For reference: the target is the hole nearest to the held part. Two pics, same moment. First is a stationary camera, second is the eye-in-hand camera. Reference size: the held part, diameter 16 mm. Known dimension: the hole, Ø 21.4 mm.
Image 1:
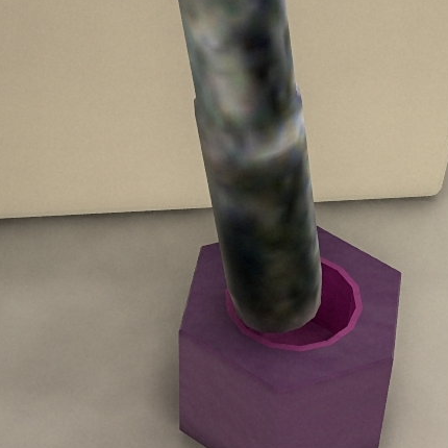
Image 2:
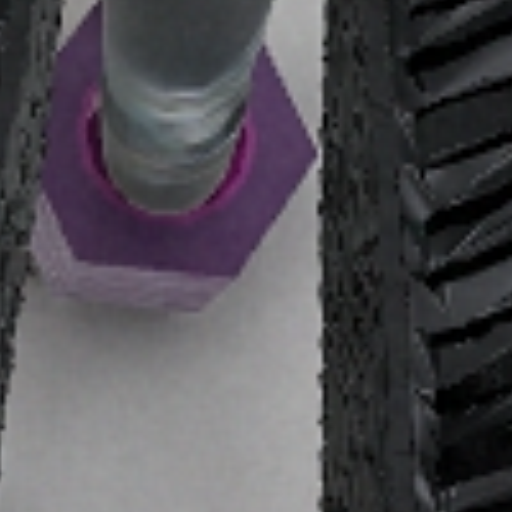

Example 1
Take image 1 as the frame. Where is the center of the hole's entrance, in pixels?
(293, 299)
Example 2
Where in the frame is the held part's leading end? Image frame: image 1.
(278, 307)
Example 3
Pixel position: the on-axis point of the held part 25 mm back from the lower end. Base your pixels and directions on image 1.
(261, 192)
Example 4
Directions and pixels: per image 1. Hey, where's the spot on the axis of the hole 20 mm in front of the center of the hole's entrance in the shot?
(301, 212)
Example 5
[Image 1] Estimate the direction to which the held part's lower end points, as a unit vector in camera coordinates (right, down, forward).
[0.07, 0.72, 0.69]
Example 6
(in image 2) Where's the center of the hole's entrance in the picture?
(167, 134)
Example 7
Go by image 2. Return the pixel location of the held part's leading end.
(165, 162)
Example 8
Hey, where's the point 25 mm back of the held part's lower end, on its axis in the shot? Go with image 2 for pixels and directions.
(170, 118)
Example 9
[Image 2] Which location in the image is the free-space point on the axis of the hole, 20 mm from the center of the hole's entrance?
(196, 89)
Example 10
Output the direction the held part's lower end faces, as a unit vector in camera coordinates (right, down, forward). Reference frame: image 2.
[-0.14, 0.23, 0.96]
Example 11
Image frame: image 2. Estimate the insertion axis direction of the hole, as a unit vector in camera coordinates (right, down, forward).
[-0.28, 0.29, 0.92]
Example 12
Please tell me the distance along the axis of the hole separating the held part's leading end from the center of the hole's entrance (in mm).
1.2
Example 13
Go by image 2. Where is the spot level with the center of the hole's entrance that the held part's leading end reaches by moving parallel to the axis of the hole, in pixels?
(163, 164)
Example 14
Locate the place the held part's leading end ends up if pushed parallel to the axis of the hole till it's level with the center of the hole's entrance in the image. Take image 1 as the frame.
(278, 312)
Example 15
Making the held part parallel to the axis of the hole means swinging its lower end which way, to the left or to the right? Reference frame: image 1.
left
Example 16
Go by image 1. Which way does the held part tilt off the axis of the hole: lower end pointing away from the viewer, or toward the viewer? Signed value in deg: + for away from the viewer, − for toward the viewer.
-1
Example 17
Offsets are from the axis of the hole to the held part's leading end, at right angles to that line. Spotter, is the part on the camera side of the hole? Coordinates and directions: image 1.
Yes
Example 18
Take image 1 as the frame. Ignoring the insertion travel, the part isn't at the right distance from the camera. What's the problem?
It's too close to the camera.
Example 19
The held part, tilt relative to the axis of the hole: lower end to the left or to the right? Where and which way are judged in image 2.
right
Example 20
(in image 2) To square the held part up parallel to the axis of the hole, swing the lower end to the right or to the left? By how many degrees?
8 deg left
